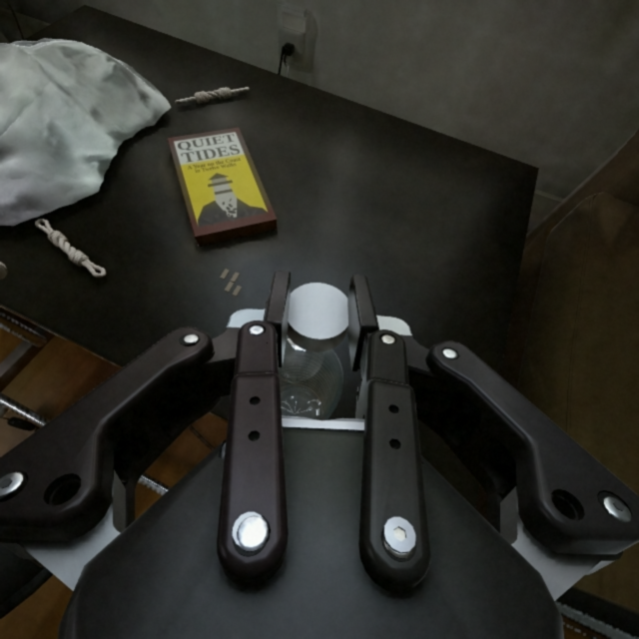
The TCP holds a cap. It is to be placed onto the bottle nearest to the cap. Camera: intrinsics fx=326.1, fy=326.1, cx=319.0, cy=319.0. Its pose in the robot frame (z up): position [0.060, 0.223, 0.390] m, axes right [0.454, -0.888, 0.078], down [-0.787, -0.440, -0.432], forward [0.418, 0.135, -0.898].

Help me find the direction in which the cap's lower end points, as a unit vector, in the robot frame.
[-0.11, -0.04, -0.99]
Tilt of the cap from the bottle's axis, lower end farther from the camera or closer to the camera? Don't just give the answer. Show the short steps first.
If it were straight, the cap would be seen about 25° from end-on
It's seen about 32° from end-on
Its back end leans 32 - 25 = 7° farther from the camera, so its lower end points closer to the camera
=> closer
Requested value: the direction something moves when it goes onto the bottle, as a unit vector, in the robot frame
[0.00, 0.00, -1.00]
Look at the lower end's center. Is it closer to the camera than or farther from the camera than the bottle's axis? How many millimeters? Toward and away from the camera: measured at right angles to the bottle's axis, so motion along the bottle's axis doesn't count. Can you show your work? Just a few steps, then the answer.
Lower end at (316, 323), bottle at (299, 352)
Gap along the axis ≈ 17.2 mm
Pushed straight on, it lands at (313, 337)
Its miss has a component of 16.0 px farther from the camera
Scale that way ≈ 1.84 px/mm
Offset = 16.0 / 1.84 = 8.7 mm
=> farther, 8.7 mm
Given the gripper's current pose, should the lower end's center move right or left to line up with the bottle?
left
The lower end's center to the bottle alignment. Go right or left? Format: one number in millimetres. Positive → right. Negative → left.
-6.5
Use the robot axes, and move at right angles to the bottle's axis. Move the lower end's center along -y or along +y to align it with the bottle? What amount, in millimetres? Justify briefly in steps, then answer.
Move right ≈ -6.5 mm, along [0.37, -0.93, 0.00]
Move farther from the camera ≈ -8.7 mm, along [0.93, 0.37, 0.00]
y: -6.5 × -0.93 + -8.7 × 0.37 = 2.8 mm
=> +y, 2.8 mm
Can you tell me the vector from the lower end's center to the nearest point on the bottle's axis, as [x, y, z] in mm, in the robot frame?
[-10.5, 2.8, 0.0]
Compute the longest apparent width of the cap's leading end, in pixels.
63 px
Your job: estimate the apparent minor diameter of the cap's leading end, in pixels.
53 px
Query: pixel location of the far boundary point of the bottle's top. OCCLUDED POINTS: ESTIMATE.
(302, 329)
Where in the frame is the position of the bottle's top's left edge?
(274, 349)
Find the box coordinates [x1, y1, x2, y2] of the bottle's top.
[274, 329, 324, 376]
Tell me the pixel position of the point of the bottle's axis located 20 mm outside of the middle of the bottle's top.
(300, 336)
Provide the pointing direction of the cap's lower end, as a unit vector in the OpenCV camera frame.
[-0.09, 0.53, 0.84]
